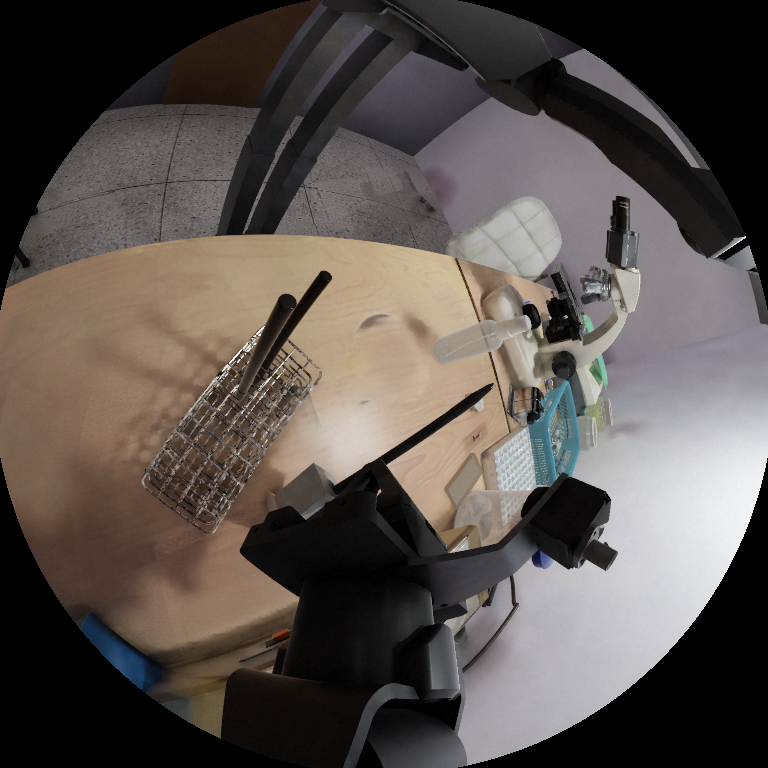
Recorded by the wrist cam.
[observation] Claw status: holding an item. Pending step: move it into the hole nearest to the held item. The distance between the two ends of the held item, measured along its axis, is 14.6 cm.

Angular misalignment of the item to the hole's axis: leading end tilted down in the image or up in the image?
Up
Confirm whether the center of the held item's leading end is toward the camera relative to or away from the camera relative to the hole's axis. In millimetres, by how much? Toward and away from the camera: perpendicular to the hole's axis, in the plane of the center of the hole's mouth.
Can't tell exactly from this view: probably between 11.0 mm toward and 0.0 mm. I'd look again from closer, or from another side.
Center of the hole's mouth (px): (331, 484)
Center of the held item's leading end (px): (334, 491)
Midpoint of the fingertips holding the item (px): (376, 467)
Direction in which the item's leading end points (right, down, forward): [-0.83, 0.55, -0.06]
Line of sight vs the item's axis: 72°
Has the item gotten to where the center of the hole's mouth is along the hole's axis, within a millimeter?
Yes
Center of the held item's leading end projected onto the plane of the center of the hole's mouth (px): (333, 492)
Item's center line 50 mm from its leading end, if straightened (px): (385, 449)
